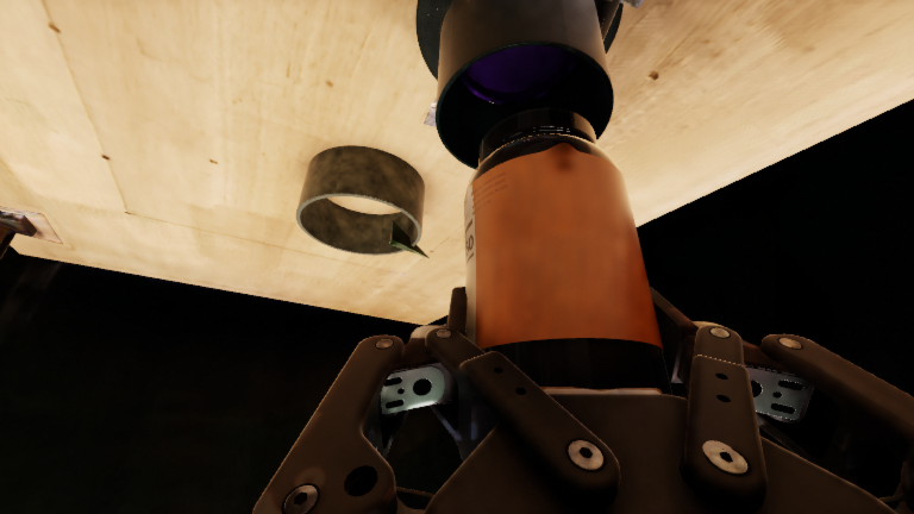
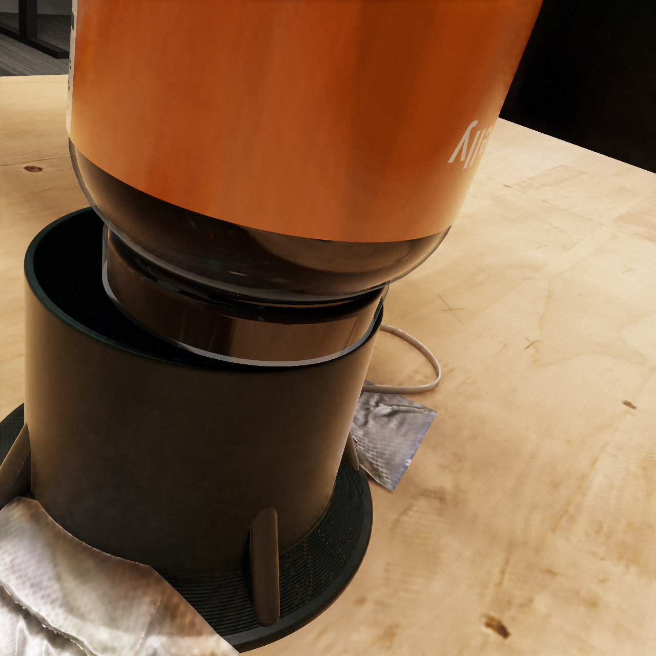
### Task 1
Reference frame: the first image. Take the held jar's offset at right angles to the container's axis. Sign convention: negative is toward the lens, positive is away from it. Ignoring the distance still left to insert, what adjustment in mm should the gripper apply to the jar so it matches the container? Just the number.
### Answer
-16
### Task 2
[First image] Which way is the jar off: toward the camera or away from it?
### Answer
Away from the camera, 16 mm.
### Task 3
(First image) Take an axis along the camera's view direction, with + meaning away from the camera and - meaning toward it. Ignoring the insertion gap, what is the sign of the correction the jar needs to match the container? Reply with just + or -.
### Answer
-
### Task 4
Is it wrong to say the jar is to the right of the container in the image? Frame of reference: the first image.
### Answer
No
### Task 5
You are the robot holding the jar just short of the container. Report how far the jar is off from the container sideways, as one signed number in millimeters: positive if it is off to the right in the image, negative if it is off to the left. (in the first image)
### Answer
+6 mm
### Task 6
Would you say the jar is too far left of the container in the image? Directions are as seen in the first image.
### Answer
No
